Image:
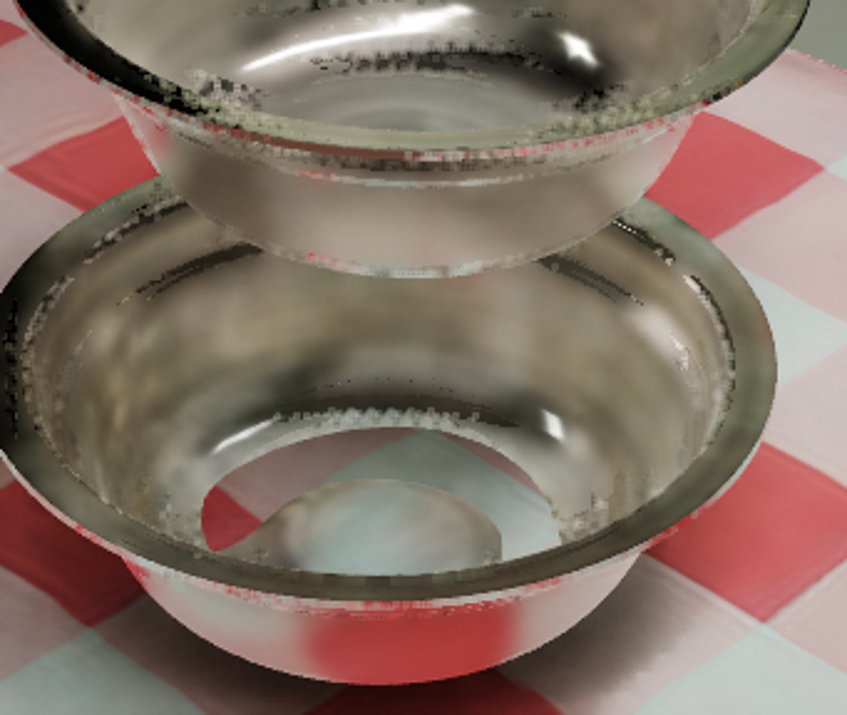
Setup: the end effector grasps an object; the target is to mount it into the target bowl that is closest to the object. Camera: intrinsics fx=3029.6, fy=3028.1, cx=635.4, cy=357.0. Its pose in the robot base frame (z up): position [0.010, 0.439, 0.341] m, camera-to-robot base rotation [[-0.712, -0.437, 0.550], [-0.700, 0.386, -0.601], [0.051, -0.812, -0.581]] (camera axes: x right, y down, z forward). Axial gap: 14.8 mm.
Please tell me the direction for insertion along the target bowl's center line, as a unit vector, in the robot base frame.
[0.00, 0.00, -1.00]
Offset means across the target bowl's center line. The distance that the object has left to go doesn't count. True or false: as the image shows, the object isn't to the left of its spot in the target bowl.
True
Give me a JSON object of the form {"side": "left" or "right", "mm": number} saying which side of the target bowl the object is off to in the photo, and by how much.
{"side": "right", "mm": 5.1}
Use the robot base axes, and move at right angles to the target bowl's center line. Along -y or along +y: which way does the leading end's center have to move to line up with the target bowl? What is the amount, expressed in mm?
+y, 26.0 mm
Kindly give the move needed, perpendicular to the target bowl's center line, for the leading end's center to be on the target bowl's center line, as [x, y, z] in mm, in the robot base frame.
[-21.4, 26.0, 0.0]
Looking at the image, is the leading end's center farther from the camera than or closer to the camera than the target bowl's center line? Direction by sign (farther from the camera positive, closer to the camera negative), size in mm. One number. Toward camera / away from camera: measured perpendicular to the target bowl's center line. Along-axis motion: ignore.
33.2
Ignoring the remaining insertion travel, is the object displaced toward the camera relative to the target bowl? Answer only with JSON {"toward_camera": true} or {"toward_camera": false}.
{"toward_camera": false}
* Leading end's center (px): (407, 167)
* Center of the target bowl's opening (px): (376, 346)
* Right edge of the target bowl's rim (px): (732, 348)
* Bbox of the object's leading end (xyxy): [200, 64, 612, 281]
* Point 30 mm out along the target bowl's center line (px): (377, 196)
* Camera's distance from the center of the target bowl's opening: 51.3 cm
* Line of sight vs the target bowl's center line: 55°
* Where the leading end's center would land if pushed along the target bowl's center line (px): (406, 238)
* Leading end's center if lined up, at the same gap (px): (376, 273)
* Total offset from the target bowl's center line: 33.6 mm
